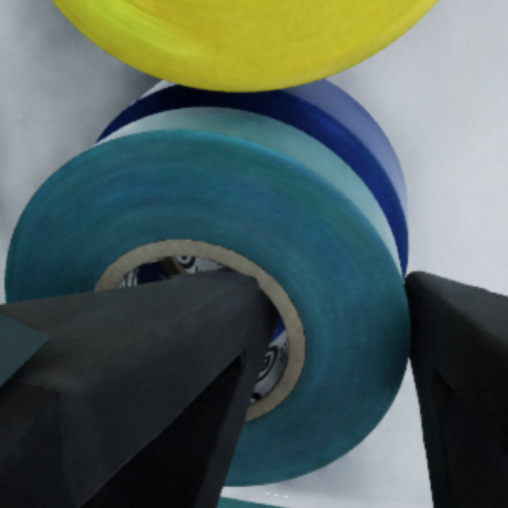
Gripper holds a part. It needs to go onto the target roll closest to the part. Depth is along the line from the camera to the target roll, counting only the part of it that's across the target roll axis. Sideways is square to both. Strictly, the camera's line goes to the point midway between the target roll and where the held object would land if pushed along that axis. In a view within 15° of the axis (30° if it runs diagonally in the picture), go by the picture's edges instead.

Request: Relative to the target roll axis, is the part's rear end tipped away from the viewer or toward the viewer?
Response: Toward

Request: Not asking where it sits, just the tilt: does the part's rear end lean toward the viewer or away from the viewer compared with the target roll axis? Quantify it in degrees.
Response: Toward, 10 degrees

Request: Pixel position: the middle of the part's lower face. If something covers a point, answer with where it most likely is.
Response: (214, 290)

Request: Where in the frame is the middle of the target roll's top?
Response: (232, 249)

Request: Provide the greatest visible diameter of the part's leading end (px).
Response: 359 px

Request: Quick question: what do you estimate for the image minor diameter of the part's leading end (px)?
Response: 311 px

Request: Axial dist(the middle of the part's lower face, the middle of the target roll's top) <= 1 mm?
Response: No

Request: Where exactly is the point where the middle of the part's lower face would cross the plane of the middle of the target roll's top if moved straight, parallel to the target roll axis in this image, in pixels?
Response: (234, 249)
